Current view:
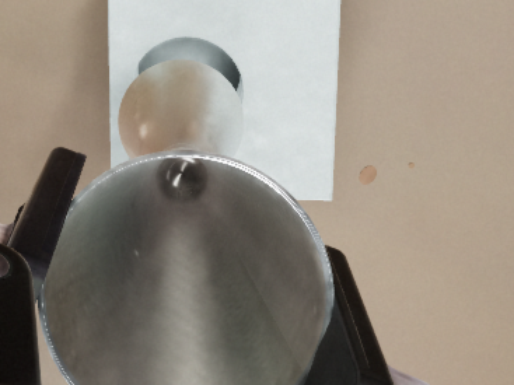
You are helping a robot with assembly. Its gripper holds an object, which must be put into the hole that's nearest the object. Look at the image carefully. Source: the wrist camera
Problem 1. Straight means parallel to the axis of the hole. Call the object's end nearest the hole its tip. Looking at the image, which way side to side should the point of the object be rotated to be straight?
Right
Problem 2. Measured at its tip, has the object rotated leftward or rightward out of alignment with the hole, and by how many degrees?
Leftward, 2°
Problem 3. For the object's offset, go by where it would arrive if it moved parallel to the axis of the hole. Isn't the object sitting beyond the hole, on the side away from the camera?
No
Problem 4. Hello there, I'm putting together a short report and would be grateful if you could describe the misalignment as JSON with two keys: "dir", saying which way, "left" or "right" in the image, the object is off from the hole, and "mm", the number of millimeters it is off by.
{"dir": "left", "mm": 1.0}
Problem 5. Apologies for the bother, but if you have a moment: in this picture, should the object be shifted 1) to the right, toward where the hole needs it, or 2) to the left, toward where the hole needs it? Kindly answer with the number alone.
1
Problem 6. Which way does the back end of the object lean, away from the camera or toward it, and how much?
Toward the camera, 8 degrees.
